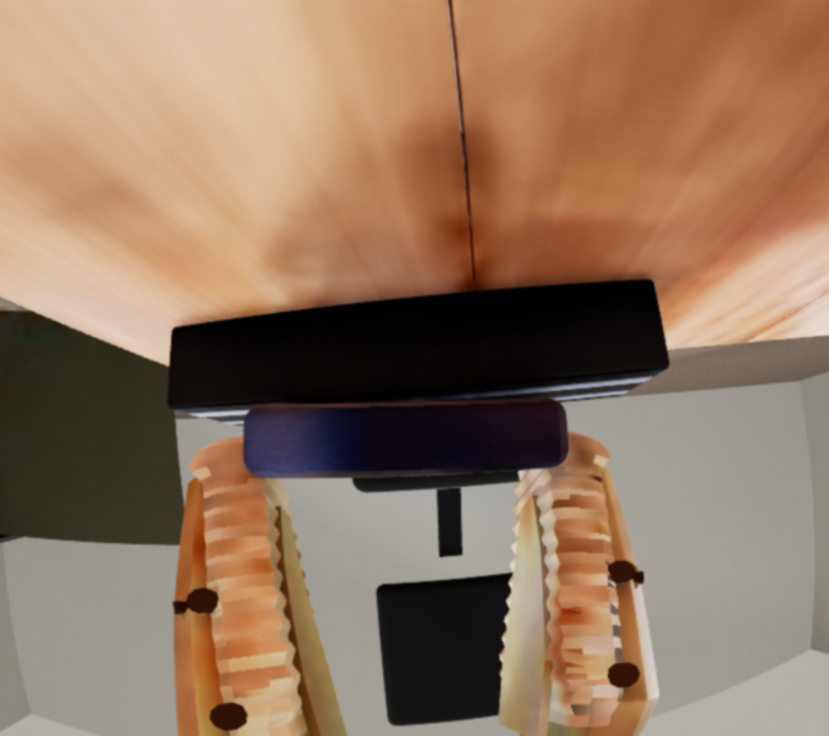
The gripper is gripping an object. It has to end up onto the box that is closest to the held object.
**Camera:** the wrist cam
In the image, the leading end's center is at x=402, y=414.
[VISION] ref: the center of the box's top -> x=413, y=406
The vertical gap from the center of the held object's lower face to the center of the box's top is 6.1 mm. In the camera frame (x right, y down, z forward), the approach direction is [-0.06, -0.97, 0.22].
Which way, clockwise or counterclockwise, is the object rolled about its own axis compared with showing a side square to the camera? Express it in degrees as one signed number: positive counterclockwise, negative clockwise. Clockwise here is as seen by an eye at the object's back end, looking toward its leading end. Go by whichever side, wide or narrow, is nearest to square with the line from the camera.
-3

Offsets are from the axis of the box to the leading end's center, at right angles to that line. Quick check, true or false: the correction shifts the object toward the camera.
False

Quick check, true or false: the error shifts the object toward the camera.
True

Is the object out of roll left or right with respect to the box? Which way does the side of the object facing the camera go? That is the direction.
Right

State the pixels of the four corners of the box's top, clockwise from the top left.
x=165, y=410, x=671, y=369, x=621, y=397, x=238, y=427

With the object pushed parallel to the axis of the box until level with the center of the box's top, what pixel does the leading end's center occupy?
x=401, y=393
